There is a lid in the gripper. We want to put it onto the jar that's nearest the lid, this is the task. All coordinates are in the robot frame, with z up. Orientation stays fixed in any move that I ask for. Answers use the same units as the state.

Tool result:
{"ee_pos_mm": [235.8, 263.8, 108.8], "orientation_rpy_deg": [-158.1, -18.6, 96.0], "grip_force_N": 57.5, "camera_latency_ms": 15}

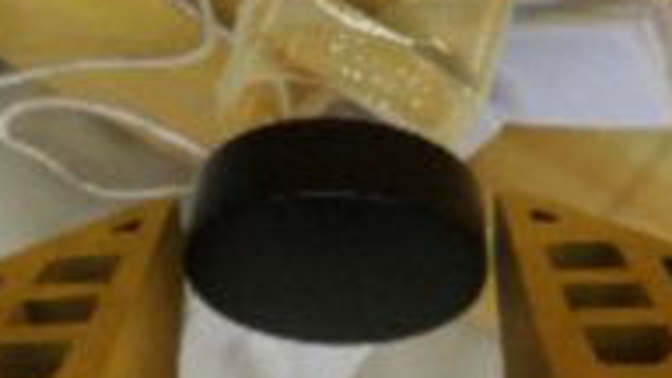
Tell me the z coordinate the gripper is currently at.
108.8
